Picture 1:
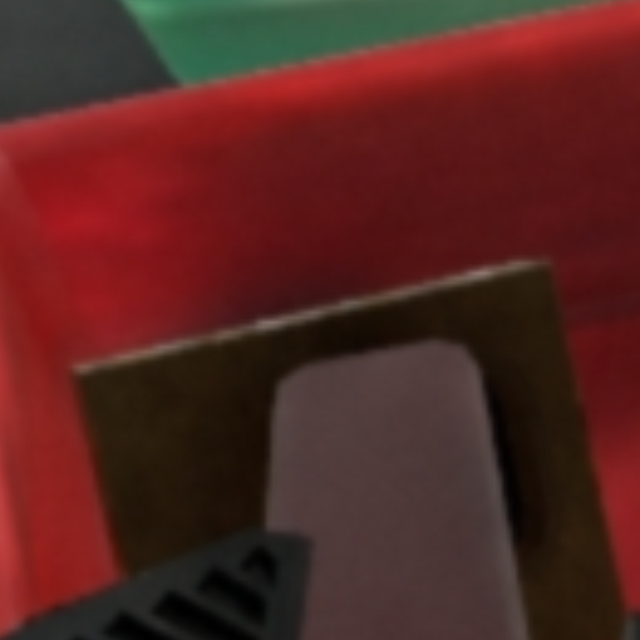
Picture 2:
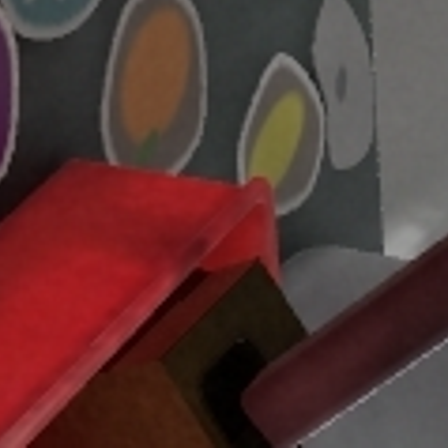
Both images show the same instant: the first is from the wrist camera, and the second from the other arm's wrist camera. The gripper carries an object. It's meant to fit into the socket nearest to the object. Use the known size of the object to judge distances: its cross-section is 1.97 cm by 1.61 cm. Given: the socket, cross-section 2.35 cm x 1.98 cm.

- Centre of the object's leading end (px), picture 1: (384, 433)
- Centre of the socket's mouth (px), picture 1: (418, 488)
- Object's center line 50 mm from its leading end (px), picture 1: (395, 607)
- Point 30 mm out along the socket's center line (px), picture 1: (474, 505)
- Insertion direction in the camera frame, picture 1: [-0.11, -0.10, 0.99]
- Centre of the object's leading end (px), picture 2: (276, 409)
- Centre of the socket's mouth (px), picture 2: (244, 394)
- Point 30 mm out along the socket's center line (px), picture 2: (331, 373)
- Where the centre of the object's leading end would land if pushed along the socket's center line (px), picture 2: (264, 412)
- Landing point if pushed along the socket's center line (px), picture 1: (378, 431)
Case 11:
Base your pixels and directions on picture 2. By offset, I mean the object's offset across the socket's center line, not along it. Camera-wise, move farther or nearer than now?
Nearer
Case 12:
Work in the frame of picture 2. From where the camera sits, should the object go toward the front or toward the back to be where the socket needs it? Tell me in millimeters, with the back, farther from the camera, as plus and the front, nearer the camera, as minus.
-4.8 mm
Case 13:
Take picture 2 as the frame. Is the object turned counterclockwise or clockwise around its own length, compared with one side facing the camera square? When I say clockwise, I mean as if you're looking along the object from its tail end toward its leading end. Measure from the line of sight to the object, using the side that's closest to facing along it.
Counterclockwise
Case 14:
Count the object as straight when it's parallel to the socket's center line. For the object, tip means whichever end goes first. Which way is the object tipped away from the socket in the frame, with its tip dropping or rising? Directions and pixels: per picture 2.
dropping
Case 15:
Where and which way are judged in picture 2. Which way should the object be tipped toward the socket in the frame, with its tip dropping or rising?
rising
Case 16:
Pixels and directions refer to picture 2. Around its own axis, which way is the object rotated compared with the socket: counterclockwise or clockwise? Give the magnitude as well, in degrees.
Clockwise, 1°
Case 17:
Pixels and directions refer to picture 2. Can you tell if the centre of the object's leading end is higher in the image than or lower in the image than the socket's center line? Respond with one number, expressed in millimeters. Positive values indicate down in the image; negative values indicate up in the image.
4.7
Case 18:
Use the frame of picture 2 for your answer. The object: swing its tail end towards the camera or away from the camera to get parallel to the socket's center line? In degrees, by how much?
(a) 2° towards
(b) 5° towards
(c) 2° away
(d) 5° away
b
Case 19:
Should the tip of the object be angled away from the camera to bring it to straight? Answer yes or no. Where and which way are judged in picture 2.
yes
